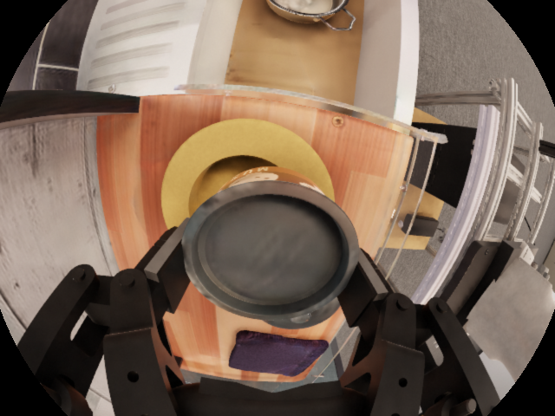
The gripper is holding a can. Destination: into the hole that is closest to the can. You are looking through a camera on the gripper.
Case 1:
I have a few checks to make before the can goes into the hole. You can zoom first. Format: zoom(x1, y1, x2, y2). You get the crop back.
zoom(120, 20, 420, 320)
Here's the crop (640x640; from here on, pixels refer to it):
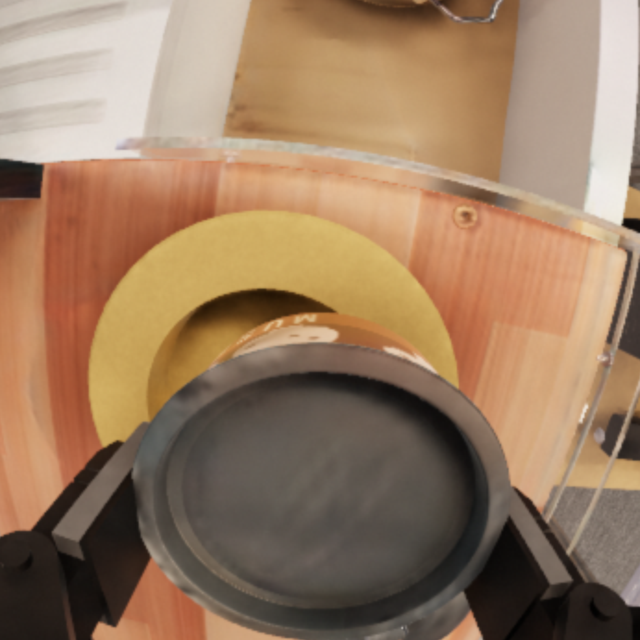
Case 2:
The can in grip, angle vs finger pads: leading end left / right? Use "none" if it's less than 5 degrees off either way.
none
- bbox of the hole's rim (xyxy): [146, 289, 390, 515]
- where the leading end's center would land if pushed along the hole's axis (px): (321, 416)
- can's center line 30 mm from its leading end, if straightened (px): (320, 524)
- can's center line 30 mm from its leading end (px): (319, 531)
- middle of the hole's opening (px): (264, 414)
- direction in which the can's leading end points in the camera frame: [-0.02, -0.42, 0.91]
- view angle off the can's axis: 31 degrees
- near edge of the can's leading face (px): (346, 313)
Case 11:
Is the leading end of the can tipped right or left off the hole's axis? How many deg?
0 degrees
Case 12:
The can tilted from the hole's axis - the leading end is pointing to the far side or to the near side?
near side
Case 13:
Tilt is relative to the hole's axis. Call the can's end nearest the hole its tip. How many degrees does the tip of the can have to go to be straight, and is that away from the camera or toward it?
3°, away from the camera
